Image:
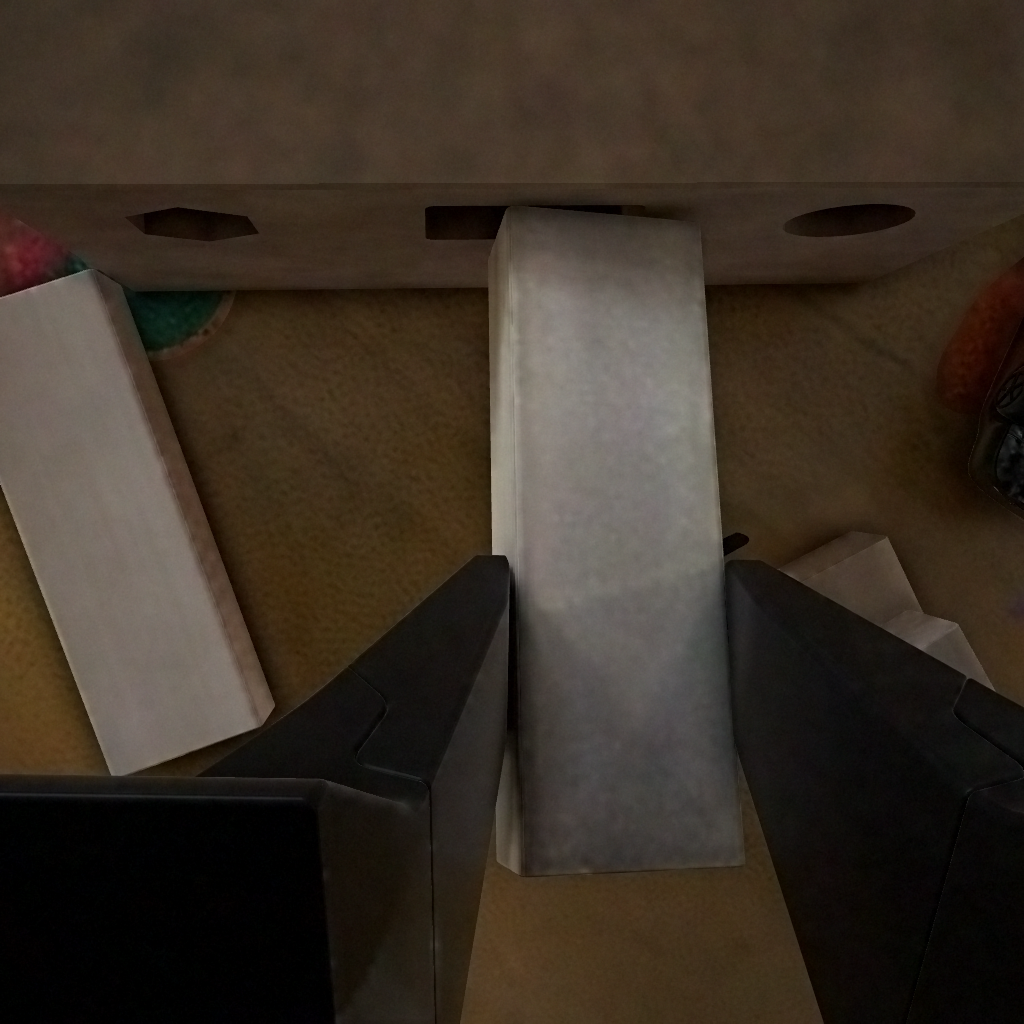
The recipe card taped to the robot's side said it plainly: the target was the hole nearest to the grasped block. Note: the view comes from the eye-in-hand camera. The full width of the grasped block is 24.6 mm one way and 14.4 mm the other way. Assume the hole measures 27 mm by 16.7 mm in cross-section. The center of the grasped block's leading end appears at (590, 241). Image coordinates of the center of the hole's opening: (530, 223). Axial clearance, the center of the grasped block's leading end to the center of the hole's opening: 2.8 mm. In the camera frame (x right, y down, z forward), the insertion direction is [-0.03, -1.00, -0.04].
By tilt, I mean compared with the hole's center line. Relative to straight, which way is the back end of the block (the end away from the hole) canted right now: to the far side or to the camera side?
Camera side

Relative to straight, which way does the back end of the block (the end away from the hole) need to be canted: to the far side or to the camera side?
Far side

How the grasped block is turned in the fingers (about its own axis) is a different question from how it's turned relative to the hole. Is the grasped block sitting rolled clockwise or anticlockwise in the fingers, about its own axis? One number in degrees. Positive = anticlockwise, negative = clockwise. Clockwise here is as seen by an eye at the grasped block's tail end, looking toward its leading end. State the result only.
-11

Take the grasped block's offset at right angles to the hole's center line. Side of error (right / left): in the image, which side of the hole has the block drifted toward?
Right

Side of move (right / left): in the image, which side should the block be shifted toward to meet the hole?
Left

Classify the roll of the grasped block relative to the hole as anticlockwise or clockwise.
clockwise

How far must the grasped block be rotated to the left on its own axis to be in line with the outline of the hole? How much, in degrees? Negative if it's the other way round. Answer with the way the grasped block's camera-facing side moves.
7

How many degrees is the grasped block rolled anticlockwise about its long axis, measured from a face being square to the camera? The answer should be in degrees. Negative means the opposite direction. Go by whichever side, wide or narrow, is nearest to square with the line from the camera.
-17

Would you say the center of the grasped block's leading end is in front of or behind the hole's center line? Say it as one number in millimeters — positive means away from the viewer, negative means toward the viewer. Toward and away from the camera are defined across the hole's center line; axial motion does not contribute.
-0.4

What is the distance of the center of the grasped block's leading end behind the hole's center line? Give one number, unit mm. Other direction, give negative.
-0.4
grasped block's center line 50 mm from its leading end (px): (607, 633)
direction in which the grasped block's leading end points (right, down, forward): [-0.02, -0.97, 0.23]
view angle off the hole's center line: 76°
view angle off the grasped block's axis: 61°
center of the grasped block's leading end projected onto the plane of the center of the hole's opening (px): (590, 220)
